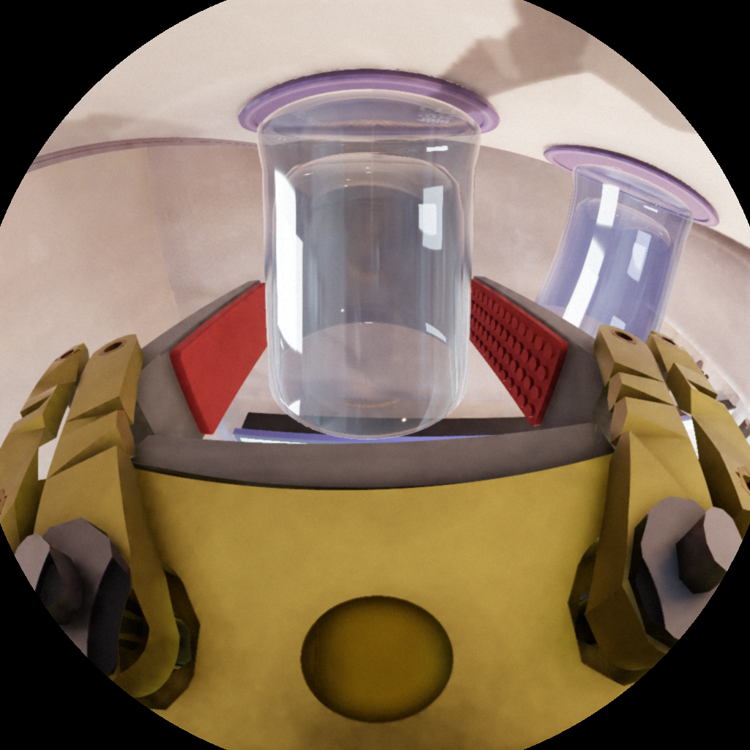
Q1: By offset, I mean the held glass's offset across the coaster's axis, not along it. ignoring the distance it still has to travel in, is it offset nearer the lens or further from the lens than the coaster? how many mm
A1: nearer the lens, 20 mm
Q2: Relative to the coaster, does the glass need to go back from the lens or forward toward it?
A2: Back from the lens, 20 mm.
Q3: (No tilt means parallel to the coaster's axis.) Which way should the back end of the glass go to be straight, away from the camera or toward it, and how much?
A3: Away from the camera, 4 degrees.
